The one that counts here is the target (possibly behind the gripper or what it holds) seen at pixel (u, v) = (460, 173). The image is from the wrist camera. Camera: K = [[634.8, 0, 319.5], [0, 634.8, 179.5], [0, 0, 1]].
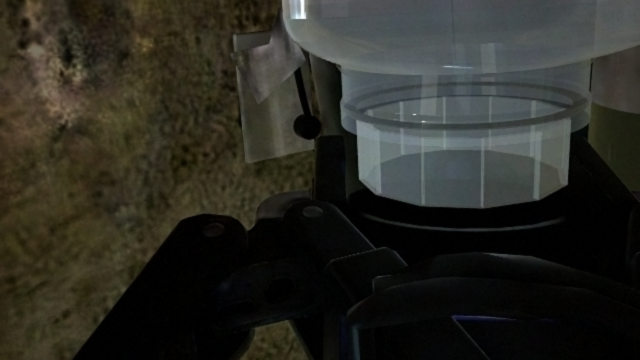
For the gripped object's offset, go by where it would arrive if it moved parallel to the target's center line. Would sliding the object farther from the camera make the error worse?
No
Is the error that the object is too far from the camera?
No
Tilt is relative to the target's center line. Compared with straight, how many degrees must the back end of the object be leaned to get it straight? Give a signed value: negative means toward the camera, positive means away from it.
+7°
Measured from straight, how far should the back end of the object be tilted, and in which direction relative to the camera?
7°, away from the camera
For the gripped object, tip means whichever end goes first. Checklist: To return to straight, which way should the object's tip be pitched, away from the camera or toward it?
The tip should be pitched 7° toward the camera.
